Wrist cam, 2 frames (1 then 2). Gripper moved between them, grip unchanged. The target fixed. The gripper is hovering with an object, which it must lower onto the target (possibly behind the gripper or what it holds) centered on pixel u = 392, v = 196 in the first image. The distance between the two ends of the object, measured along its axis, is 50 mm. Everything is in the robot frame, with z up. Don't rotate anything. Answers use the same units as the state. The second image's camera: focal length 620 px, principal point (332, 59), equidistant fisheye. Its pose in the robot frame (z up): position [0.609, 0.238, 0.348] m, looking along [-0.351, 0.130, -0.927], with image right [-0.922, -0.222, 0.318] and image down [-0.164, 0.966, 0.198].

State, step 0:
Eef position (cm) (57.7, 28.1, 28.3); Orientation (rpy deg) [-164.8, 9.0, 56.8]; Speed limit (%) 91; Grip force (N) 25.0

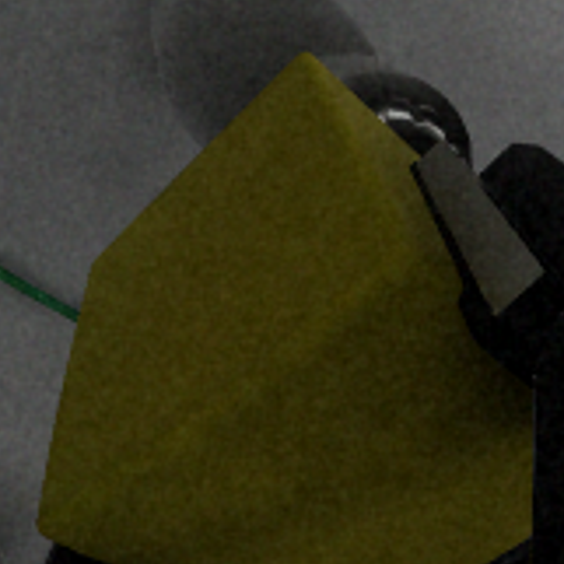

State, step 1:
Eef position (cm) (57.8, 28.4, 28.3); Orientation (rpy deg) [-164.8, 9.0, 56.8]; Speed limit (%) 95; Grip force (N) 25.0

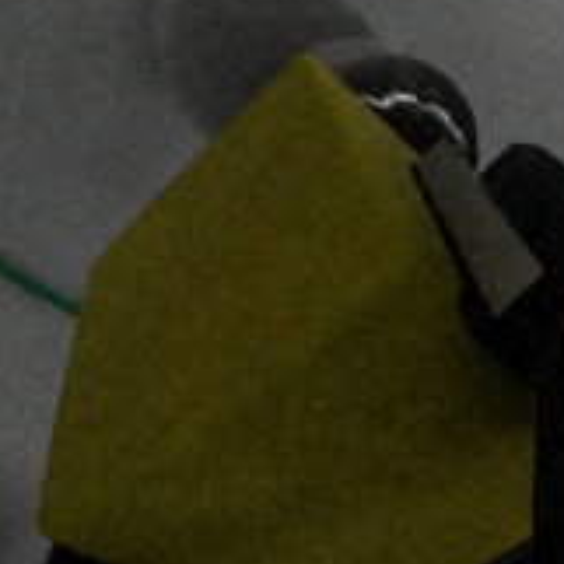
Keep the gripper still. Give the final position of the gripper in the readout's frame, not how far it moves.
(57.8, 28.4, 28.3)
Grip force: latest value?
25.0 N
